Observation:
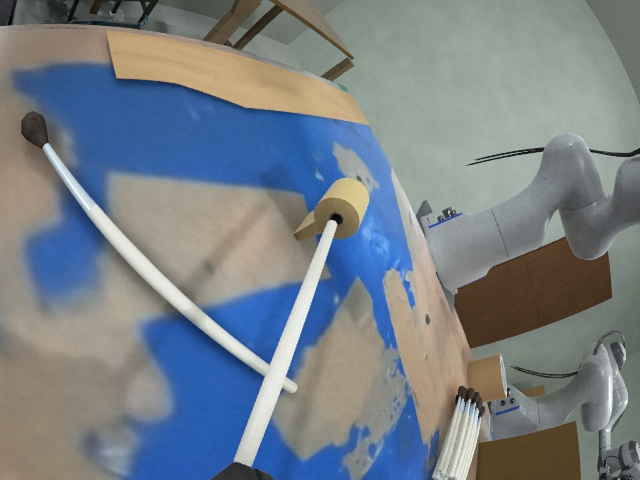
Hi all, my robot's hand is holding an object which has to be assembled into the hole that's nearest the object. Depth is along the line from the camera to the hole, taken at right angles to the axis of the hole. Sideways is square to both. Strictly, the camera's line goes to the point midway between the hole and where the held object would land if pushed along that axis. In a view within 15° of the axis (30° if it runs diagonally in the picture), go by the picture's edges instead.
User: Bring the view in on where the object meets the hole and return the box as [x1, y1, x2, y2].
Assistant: [280, 180, 380, 280]
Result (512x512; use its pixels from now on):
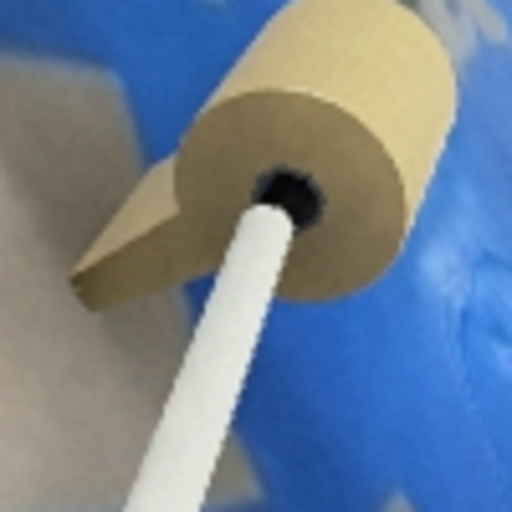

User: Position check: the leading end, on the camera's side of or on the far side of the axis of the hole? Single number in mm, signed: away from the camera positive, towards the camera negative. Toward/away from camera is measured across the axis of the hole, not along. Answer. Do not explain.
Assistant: -2

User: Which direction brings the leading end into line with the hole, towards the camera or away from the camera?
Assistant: Away

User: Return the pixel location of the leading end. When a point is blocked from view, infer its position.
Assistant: (268, 222)

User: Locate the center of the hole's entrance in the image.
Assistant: (288, 200)

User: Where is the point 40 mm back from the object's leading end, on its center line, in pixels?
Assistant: (188, 440)

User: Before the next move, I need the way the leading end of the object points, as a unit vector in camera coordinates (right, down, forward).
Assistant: [0.23, -0.59, 0.78]

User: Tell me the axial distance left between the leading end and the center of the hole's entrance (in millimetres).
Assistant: 10 mm

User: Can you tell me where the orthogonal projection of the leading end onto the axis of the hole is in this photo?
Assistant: (267, 236)

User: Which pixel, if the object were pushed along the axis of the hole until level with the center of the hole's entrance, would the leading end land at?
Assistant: (289, 186)
